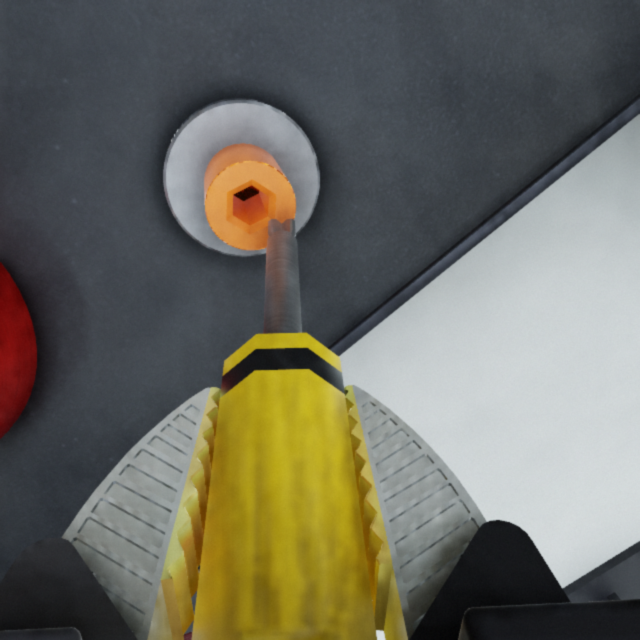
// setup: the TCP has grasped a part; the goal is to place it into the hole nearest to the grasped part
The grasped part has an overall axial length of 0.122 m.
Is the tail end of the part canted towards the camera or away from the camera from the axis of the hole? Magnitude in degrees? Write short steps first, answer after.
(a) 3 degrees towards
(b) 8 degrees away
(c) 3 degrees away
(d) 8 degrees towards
Leading end at (281, 227)
50 mm back along its center line: (282, 330)
If it were straight, that would be at (311, 293)
The difference has a component of 26.9 px away from the camera
At about 3.82 px/mm, that's 26.9 / 3.82 = 7.0 mm
Its tail end leans asin(7.0 / 50) = 8° that way, so its leading end points towards the camera
Final answer: b
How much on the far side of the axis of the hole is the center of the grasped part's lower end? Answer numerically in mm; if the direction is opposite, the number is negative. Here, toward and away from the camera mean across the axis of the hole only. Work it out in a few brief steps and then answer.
Leading end at (281, 227), hole at (251, 207)
Gap along the axis ≈ 4.2 mm
Pushed straight in, it lands at (280, 223)
Its miss has a component of 24.9 px away from the camera
Scale that way ≈ 3.14 px/mm
Offset = 24.9 / 3.14 = 7.9 mm
Final answer: 7.9
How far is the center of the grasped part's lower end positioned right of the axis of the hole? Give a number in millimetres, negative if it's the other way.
6.6
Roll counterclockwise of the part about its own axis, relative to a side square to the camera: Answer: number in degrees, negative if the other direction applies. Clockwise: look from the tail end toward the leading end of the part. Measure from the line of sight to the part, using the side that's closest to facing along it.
1
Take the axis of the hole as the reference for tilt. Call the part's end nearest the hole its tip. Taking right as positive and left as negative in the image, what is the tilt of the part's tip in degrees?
11°
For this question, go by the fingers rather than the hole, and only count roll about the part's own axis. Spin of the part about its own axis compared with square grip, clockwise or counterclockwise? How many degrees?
counterclockwise, 1 degree
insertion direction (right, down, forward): [-0.19, -0.45, 0.87]
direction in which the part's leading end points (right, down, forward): [-0.06, -0.62, 0.78]
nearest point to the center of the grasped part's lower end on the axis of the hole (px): (252, 211)
